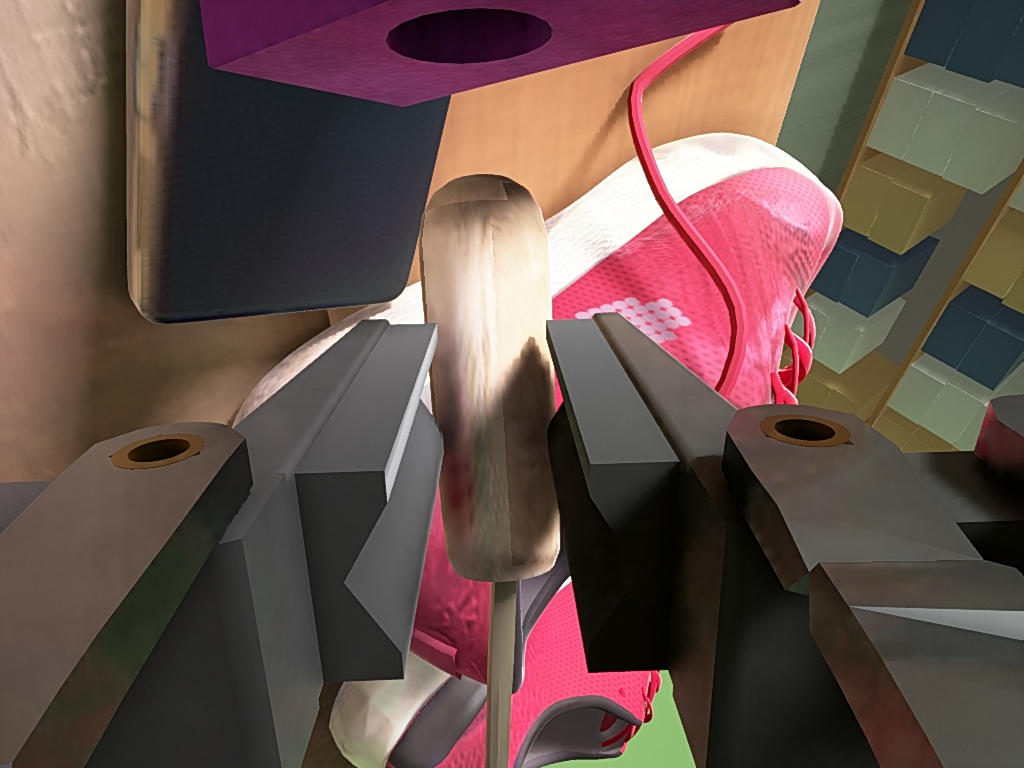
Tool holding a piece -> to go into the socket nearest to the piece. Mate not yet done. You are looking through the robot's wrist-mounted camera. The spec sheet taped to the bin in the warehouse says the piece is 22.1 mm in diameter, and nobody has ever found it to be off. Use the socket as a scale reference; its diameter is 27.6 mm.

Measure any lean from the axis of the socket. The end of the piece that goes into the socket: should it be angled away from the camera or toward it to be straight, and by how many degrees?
Toward the camera, 9°
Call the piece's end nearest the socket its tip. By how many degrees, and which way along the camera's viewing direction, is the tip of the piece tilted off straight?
9° away from the camera
